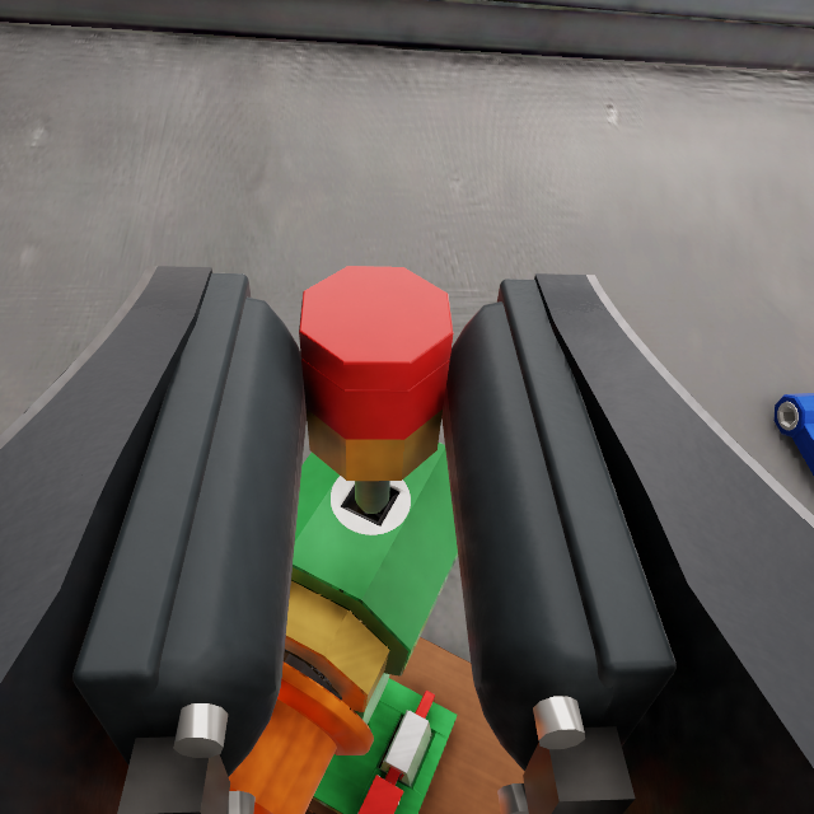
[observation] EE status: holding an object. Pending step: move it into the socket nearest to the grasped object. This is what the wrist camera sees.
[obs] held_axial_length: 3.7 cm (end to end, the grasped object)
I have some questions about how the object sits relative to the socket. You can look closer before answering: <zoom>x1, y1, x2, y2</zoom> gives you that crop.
<zoom>240, 340, 540, 640</zoom>
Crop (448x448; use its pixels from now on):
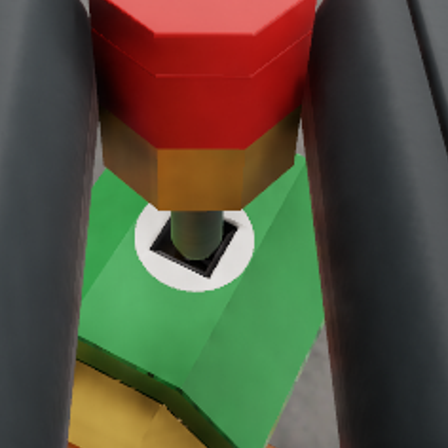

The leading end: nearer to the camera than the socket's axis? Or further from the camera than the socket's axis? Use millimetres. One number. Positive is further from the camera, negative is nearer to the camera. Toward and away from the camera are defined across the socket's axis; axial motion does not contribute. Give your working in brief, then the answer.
Leading end at [196, 246], socket at [195, 237]
Gap along the axis ≈ 7.7 mm
Pushed straight in, it lands at [191, 282]
Its miss has a component of 45.3 px nearer to the camera
Scale that way ≈ 8.29 px/mm
Offset = 45.3 / 8.29 = 5.5 mm
Answer: -5.5

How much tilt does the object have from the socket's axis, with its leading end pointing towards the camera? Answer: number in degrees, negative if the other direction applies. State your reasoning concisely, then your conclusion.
If it were straight, the object would be seen about 30° from end-on
It's seen about 34° from end-on
Its top leans 34 - 30 = 4° further from the camera, so its leading end points nearer to the camera
Answer: 4
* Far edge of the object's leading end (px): [199, 227]
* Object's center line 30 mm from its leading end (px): [201, 26]
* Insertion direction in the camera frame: [-0.11, 0.61, 0.78]
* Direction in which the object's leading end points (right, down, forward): [-0.05, 0.67, 0.74]
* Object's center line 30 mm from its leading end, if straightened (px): [224, 48]
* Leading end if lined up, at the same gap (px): [200, 199]
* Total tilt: 5 degrees
